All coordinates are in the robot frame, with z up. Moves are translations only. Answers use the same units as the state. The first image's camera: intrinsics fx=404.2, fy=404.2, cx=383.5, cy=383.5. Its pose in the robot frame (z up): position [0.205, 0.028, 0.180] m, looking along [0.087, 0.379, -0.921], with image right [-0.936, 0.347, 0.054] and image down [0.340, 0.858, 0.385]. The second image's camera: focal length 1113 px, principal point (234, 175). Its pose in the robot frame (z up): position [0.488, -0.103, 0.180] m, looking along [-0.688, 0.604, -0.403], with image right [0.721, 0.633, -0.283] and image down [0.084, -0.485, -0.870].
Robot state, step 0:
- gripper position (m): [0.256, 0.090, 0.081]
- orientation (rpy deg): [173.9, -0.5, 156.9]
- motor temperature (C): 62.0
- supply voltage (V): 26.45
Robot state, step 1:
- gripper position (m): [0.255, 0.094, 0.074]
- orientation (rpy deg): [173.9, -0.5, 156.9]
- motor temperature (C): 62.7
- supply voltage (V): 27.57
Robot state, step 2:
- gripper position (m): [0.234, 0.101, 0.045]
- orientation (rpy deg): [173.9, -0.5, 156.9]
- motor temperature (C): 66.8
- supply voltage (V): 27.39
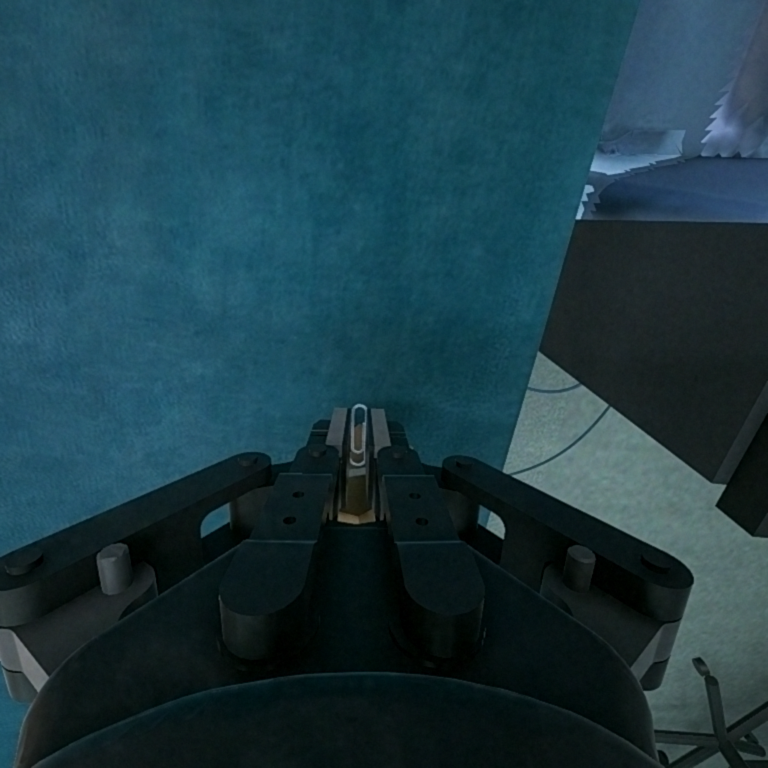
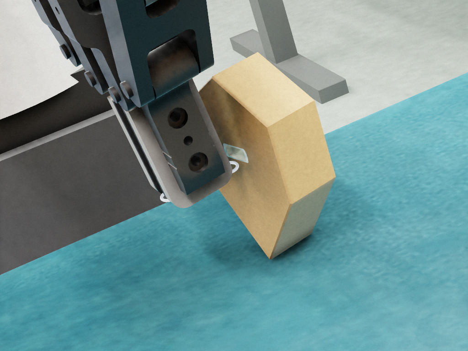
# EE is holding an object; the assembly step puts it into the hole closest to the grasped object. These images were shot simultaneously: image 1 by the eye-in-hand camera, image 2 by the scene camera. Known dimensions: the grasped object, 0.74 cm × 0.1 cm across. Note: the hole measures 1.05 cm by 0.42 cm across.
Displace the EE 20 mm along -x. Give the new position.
[0.214, 0.101, 0.045]
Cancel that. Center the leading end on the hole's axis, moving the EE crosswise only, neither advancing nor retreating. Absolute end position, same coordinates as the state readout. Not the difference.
[0.233, 0.101, 0.048]
